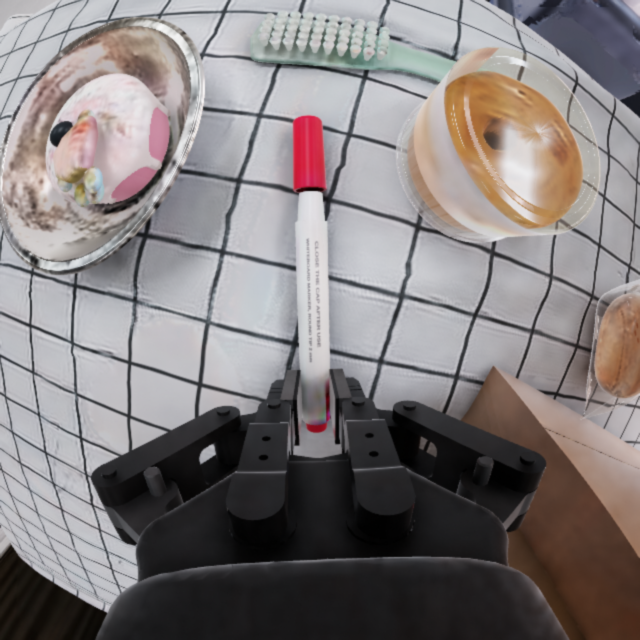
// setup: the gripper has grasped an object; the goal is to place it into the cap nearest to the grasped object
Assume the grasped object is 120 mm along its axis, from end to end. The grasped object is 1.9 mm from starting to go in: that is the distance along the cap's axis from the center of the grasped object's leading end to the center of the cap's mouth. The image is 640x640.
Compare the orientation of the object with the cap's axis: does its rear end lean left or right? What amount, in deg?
left, 1 deg

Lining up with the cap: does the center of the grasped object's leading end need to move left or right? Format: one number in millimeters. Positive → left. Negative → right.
0.3

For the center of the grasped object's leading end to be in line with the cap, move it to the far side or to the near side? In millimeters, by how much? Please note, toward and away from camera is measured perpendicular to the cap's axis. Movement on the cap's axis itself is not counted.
Unclear from this view: somewhere between 0.0 mm and 10.0 mm to the far side. A closer look or another angle would help.

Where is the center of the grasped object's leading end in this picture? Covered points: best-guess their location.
(310, 193)

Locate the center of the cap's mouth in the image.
(309, 190)

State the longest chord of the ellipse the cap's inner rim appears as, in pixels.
28 px

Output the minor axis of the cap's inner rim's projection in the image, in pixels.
6 px

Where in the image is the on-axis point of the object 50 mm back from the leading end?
(312, 297)

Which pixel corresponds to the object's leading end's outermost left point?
(298, 193)

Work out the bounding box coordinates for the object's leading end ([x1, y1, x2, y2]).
[298, 190, 322, 195]

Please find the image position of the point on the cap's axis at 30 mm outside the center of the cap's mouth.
(312, 251)

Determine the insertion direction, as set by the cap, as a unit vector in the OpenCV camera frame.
[-0.04, -0.98, -0.20]

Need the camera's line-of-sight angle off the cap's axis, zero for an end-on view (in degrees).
78 deg

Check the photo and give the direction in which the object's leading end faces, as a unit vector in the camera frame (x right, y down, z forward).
[-0.02, -0.98, -0.18]

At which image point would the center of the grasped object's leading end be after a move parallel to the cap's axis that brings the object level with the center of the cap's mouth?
(310, 189)

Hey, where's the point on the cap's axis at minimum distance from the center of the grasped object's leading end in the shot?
(310, 194)
